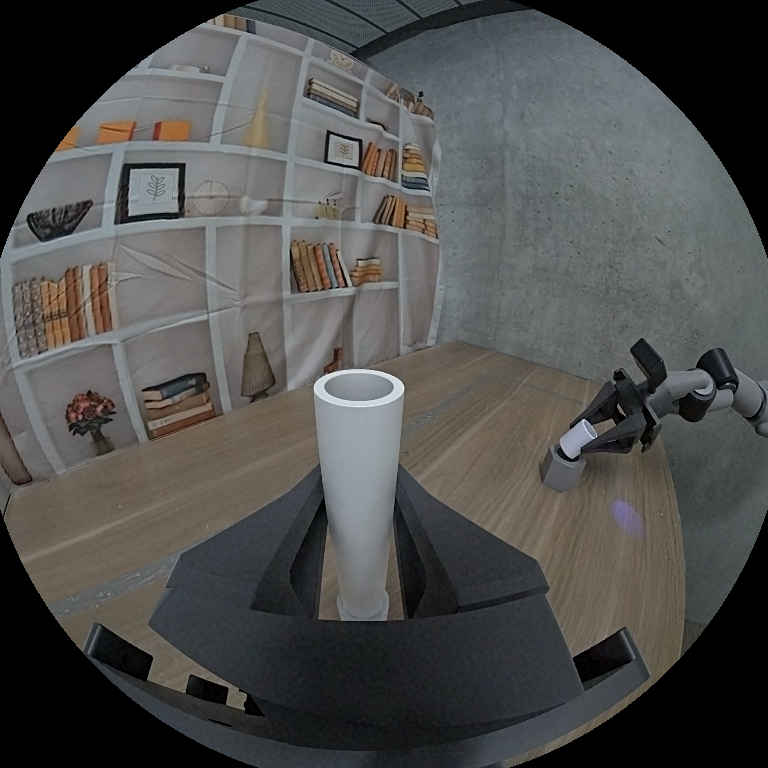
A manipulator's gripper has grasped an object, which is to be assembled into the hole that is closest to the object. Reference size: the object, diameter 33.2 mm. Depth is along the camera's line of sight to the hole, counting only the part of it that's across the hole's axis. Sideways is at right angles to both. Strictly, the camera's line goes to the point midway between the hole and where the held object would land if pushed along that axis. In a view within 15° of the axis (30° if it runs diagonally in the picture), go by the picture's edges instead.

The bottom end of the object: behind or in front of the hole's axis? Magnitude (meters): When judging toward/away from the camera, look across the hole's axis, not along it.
Can't tell exactly from this view: probably between 0.0090 m in front and 0.0030 m behind. A closer look or another angle would help.
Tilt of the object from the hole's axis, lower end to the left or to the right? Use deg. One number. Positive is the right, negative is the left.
-29
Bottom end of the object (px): (566, 448)
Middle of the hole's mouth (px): (567, 454)
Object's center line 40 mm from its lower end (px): (589, 430)
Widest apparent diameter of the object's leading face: 24 px
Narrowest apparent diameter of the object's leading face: 9 px
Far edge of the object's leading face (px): (568, 443)
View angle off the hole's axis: 61 deg
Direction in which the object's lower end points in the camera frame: [-0.41, 0.66, 0.63]
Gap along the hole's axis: 0.0109 m
